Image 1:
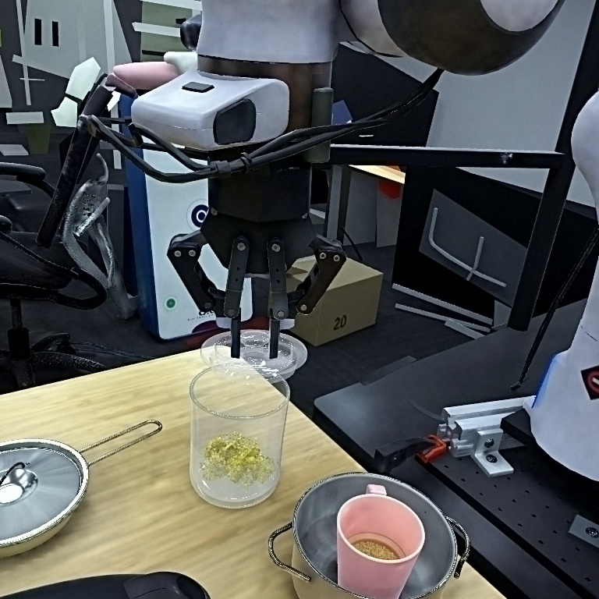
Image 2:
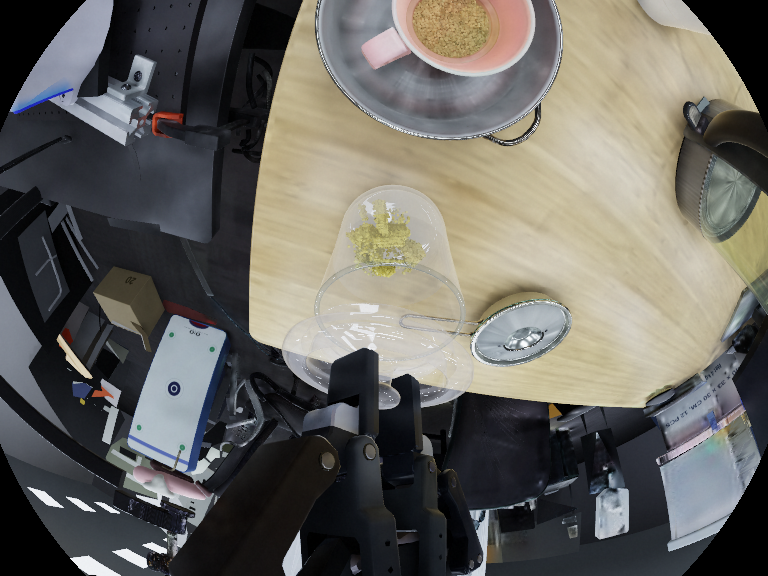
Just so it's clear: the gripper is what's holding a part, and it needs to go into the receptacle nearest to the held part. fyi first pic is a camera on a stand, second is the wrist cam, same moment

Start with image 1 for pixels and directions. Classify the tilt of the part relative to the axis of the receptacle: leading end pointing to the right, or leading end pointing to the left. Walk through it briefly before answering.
Leading end at (253, 367)
20 mm back along its center line: (254, 344)
If it were straight, that would be at (255, 346)
The difference has a component of 0.8 px to the left
At about 1.21 px/mm, that's 0.8 / 1.21 = 0.7 mm
Its back end leans asin(0.7 / 20) = 2° that way, so its leading end points to the right
Answer: right
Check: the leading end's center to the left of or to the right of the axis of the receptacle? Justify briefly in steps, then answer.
Leading end at (253, 367), receptacle at (240, 388)
Gap along the axis ≈ 23.4 mm
Pushed straight in, it lands at (252, 390)
Its miss has a component of 11.7 px to the right
Scale that way ≈ 1.17 px/mm
Offset = 11.7 / 1.17 = 10.0 mm
Answer: right
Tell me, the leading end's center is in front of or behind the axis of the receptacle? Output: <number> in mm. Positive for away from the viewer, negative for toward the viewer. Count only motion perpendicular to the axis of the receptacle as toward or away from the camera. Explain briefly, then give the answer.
Image 1: leading end at (253, 367), receptacle at (240, 388)
Image 2: leading end at (380, 346), receptacle at (389, 321)
Let g be the gap along the axis, d the offset away from image 1's camera, and s the offset to the right in image 1
s ≈ 10.0 mm
In image 1 it looks 17.9 mm out along the axis: 0.84 g + 0.55 d - 0.01 s = 17.9
In image 2 it looks -3.8 mm across the axis (right is positive): -0.79 d - 0.61 s = -3.8
Solving: g = 23.3 mm, d = -2.9 mm
Answer: -2.9
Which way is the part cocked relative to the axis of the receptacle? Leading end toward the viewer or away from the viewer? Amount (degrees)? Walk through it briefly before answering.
If it were straight, the part would be seen about 59° from end-on
It's seen about 67° from end-on
Its back end leans 67 - 59 = 8° away from the viewer, so its leading end points toward the viewer
Answer: 8 degrees toward
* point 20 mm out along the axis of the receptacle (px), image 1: (241, 368)
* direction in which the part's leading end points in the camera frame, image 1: [-0.06, 0.96, 0.28]
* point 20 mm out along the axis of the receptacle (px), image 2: (388, 351)
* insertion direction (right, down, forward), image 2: [0.05, -0.69, 0.72]
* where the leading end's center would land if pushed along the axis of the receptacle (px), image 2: (382, 310)
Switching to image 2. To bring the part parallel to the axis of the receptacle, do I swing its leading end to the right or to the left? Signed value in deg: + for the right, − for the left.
-5
